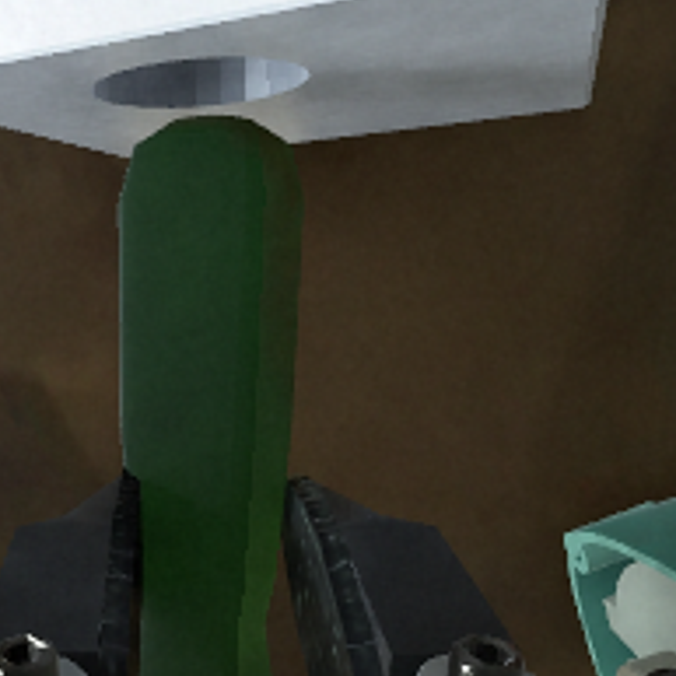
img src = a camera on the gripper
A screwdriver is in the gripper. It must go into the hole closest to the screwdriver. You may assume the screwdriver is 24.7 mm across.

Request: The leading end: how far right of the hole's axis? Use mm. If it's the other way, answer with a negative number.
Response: 1.9

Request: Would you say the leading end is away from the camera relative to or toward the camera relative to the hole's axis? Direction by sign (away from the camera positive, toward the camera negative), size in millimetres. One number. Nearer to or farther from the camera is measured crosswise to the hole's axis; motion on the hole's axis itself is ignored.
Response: 0.5

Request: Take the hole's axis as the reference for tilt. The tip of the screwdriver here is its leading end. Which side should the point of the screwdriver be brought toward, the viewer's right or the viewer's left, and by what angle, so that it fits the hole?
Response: The viewer's left, 5°

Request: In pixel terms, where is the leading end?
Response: (214, 124)

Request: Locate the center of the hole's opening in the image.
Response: (198, 85)

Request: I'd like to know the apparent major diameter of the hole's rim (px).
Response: 220 px

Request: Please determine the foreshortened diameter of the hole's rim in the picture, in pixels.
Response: 49 px

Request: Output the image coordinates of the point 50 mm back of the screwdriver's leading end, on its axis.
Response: (200, 497)

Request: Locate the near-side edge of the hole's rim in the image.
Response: (196, 58)

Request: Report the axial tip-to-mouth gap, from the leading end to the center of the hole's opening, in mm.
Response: 4.8 mm

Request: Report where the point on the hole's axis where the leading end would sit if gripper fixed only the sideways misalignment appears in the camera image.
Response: (200, 125)

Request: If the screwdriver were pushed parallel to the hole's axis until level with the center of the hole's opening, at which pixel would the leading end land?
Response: (213, 85)

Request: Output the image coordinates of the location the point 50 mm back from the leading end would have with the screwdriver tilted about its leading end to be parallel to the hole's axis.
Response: (227, 494)
